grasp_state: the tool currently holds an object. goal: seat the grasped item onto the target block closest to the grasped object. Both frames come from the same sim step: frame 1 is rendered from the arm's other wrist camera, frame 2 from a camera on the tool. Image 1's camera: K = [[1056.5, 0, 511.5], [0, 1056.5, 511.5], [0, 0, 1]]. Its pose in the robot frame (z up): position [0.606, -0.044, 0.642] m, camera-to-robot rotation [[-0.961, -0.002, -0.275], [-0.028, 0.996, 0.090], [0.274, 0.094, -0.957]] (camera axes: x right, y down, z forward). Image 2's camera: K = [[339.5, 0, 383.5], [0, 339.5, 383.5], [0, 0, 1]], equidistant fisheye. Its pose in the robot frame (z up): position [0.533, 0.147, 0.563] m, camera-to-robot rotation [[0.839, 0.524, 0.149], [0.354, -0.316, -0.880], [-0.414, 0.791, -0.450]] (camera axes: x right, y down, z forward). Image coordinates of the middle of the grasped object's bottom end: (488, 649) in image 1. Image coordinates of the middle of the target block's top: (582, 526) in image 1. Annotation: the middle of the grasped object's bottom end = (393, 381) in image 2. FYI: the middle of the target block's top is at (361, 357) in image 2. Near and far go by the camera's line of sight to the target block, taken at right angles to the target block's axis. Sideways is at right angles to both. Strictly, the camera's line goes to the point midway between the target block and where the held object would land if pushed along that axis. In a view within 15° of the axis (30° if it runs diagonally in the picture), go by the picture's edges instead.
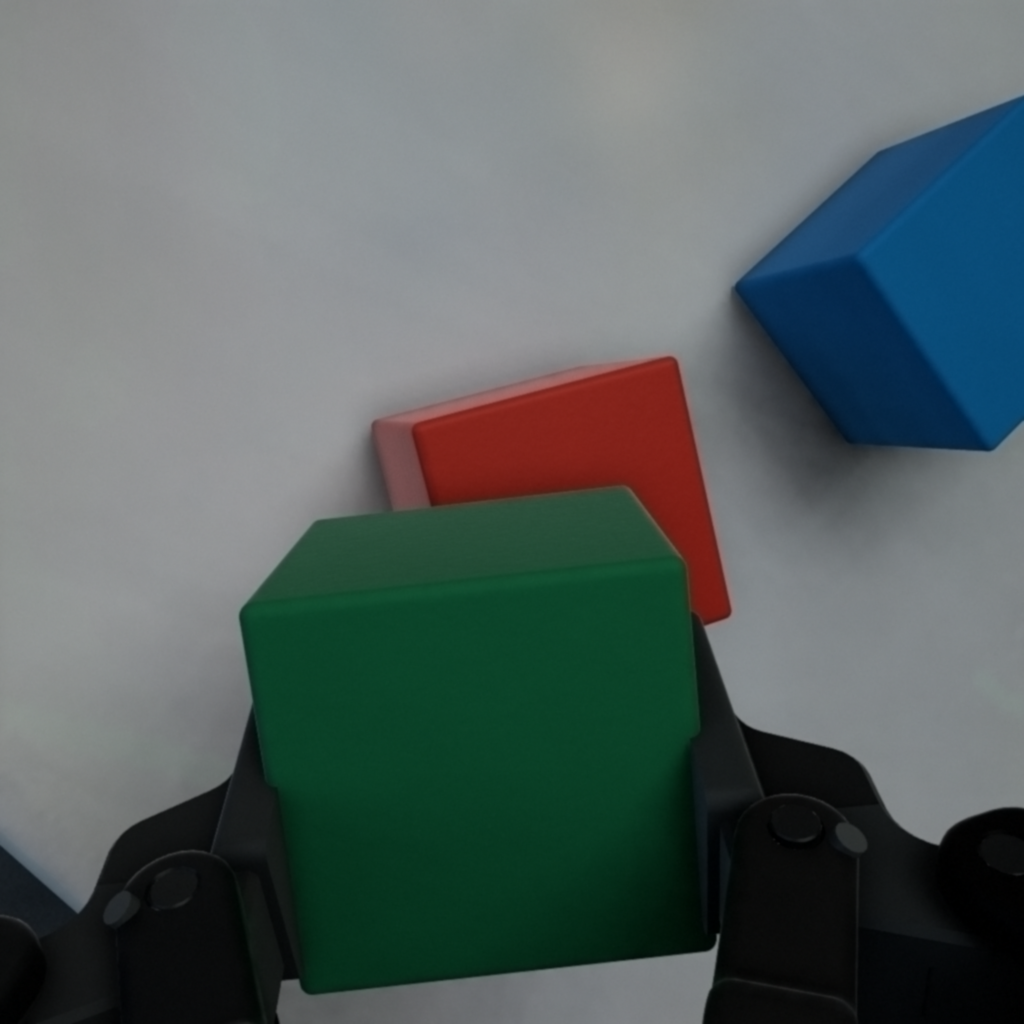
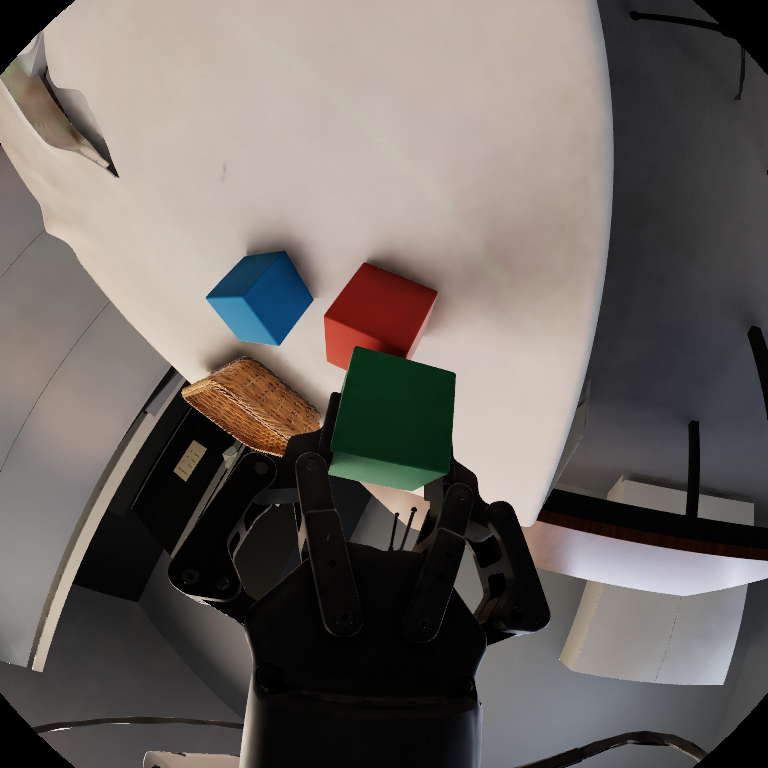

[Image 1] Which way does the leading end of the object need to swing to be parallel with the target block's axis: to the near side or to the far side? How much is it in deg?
near side, 10°
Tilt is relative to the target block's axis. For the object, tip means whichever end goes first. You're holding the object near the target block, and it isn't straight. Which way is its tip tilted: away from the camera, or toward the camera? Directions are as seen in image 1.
away
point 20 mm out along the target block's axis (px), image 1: (626, 540)
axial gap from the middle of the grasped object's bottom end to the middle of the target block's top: 12 mm
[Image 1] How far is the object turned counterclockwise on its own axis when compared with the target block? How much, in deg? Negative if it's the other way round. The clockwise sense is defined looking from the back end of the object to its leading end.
-7
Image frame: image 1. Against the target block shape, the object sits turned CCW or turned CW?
CW
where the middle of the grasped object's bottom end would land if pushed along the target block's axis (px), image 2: (402, 364)
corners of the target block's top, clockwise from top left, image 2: (322, 315), (407, 352), (394, 394), (325, 362)
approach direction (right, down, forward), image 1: [-0.27, -0.09, 0.96]
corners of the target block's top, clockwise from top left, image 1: (410, 424), (679, 352), (737, 618), (483, 703)
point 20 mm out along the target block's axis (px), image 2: (345, 385)
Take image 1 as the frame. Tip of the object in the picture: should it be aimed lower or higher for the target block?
lower
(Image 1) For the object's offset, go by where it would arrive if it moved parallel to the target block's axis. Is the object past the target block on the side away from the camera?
No
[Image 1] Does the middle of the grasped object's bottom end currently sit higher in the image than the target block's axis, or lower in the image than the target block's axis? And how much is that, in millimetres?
lower, 26 mm
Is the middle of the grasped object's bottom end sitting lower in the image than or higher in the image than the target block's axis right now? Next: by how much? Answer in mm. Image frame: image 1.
lower, 26 mm
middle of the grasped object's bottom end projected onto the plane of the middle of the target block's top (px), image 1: (470, 634)
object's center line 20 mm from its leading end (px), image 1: (487, 694)
